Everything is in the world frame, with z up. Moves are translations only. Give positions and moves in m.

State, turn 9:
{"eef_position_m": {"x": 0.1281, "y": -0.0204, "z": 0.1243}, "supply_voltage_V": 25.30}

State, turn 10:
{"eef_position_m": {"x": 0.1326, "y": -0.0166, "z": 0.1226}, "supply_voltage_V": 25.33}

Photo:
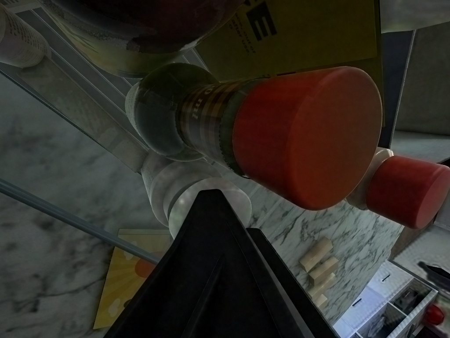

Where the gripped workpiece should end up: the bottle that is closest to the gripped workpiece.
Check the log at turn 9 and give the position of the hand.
{"x": 0.1281, "y": -0.0204, "z": 0.1243}
